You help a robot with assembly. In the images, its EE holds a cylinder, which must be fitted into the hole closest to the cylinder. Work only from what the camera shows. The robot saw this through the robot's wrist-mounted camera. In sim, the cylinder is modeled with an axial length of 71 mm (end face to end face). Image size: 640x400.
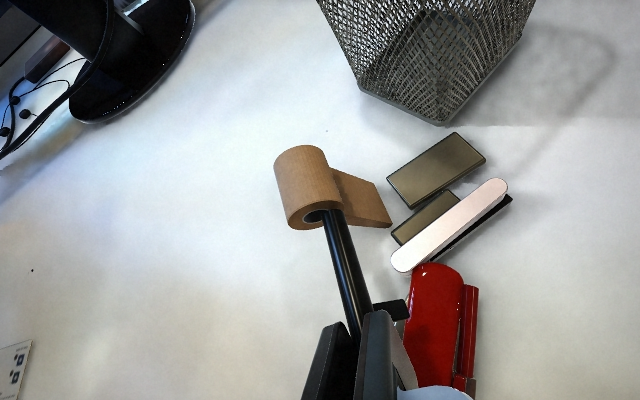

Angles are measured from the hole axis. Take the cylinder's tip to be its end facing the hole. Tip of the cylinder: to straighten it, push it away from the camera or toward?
Toward

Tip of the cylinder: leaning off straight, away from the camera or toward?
Away

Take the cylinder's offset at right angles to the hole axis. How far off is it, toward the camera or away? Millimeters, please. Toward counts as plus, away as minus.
+3.4 mm

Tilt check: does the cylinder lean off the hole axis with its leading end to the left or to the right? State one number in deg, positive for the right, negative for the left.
4
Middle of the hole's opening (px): [316, 216]
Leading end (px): [332, 214]
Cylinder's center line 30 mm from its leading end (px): [354, 292]
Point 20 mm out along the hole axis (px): [331, 263]
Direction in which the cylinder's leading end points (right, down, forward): [-0.21, -0.81, 0.55]
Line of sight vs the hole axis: 65°
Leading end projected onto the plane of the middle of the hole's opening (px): [330, 207]
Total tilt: 6°
